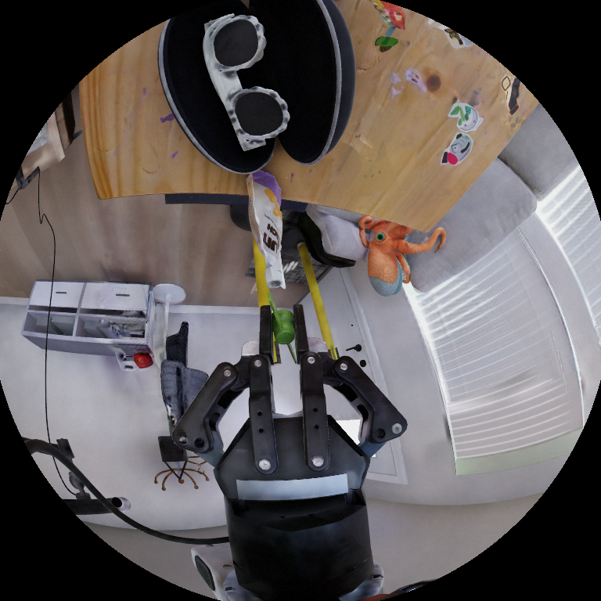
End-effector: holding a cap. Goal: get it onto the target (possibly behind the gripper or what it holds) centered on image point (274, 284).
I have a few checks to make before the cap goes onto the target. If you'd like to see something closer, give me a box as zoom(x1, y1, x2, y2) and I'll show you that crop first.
zoom(220, 260, 330, 370)
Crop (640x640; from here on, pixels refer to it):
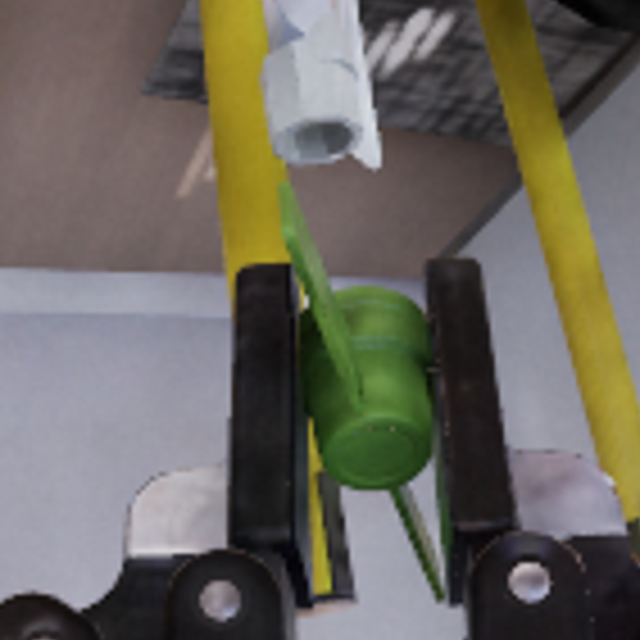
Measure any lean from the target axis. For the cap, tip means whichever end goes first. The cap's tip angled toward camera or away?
away
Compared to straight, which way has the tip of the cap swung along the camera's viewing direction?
Away from the camera
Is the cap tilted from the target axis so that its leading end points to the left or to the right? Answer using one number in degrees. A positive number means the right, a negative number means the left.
1
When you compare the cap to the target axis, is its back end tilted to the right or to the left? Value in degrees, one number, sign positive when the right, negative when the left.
-1
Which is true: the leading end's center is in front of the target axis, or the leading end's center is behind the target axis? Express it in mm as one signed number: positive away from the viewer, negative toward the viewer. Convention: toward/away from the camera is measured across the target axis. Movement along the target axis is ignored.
5
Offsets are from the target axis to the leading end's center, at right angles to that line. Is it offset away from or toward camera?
Away
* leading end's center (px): (359, 339)
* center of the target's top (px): (317, 141)
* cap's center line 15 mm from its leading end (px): (373, 425)
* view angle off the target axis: 59°
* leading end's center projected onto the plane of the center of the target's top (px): (325, 158)
